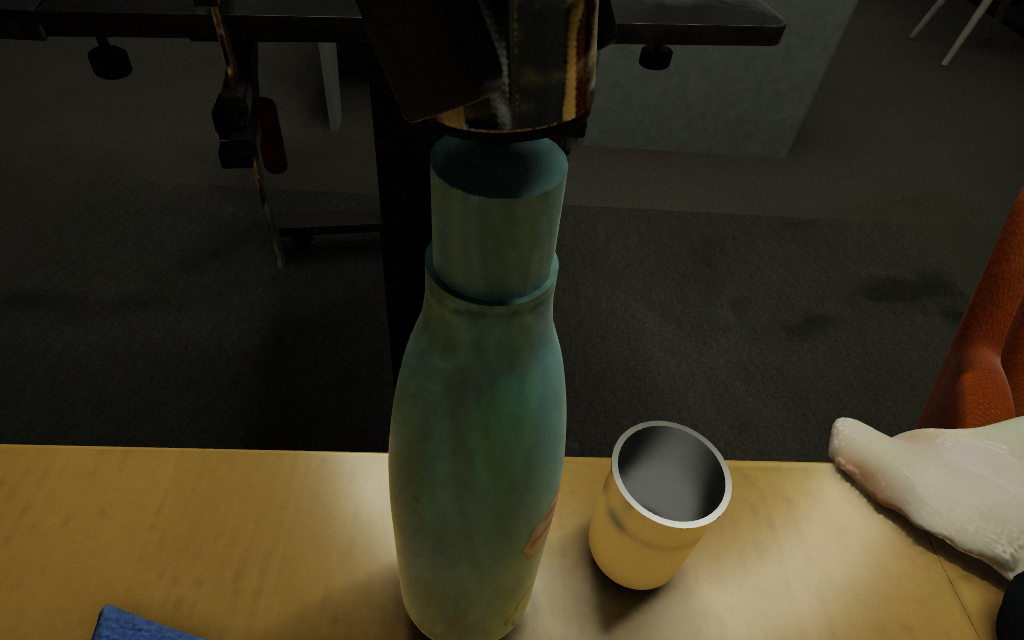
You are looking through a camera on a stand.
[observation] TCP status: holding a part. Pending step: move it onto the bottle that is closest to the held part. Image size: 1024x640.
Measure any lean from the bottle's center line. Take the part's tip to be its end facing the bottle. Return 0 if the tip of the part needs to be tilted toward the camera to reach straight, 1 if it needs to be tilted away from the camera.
1
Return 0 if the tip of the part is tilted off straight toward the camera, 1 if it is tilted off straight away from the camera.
0
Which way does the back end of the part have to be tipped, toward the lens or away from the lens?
Toward the lens
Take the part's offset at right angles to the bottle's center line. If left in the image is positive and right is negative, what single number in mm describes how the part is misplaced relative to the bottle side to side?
-1.4 mm
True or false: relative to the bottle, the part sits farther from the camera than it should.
True
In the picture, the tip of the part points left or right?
right
